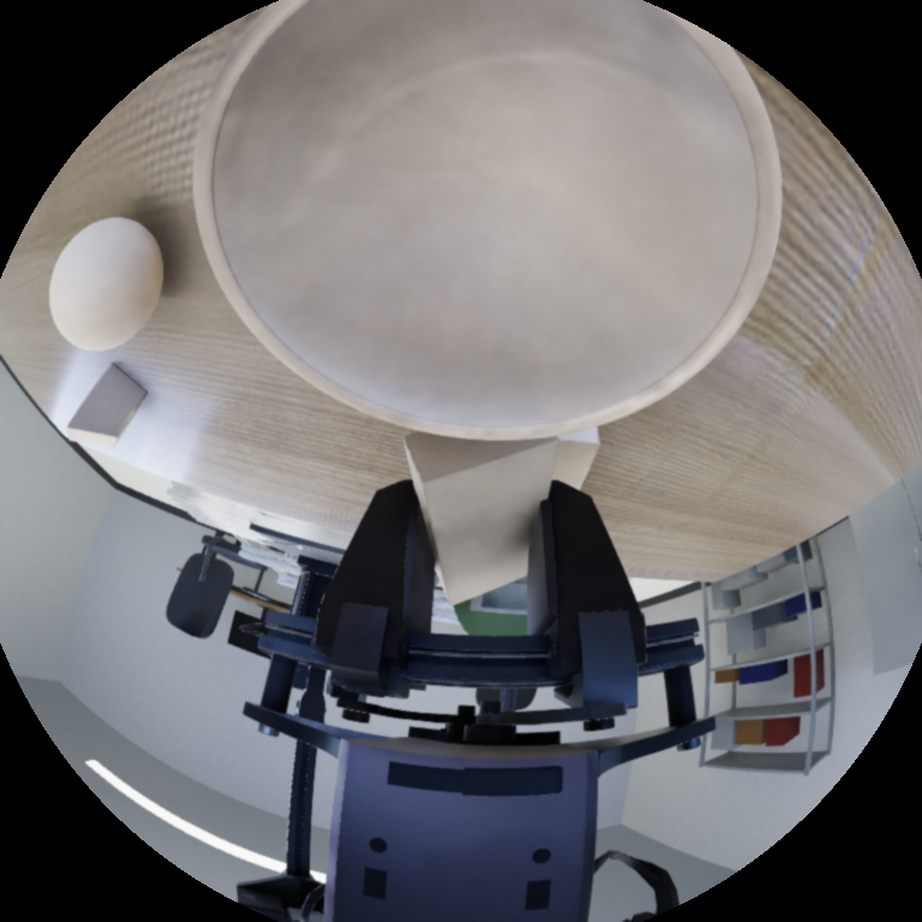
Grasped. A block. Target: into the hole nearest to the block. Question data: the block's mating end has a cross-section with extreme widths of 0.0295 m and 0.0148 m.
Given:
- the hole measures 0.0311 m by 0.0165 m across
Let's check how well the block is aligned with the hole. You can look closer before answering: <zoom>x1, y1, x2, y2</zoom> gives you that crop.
<zoom>330, 430, 580, 680</zoom>
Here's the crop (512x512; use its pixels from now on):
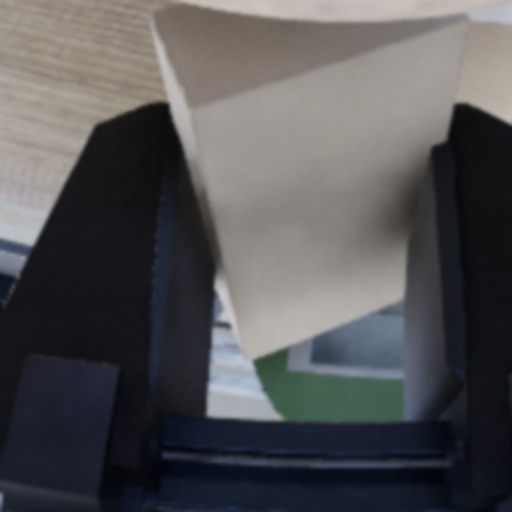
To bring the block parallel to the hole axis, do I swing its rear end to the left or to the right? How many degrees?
left, 1°
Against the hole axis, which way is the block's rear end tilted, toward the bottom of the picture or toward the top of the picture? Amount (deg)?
up, 12°
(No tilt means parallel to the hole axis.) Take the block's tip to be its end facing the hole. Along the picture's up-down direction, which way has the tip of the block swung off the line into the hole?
Downward
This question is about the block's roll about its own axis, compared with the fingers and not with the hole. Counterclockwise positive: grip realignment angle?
-25°
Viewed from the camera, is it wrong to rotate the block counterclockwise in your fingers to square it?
Yes
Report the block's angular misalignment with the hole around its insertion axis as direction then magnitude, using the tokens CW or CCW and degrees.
CCW 30
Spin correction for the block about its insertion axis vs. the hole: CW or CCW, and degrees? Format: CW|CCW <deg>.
CW 30
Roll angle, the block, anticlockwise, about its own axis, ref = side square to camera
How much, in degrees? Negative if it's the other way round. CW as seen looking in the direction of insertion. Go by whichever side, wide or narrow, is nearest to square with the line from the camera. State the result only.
+23
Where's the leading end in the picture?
(313, 293)
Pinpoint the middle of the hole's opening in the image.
(382, 331)
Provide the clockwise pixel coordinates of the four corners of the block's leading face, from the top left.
(214, 287), (373, 227), (412, 295), (246, 363)
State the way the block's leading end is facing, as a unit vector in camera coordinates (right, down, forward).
[0.06, 0.71, 0.70]
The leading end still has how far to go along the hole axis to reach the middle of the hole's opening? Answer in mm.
Hard to tell from nearly end-on: roughly 32 to 48 mm. A side view would help.
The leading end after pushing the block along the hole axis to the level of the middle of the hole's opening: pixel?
(318, 335)
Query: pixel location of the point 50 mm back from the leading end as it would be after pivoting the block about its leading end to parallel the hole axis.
(298, 163)
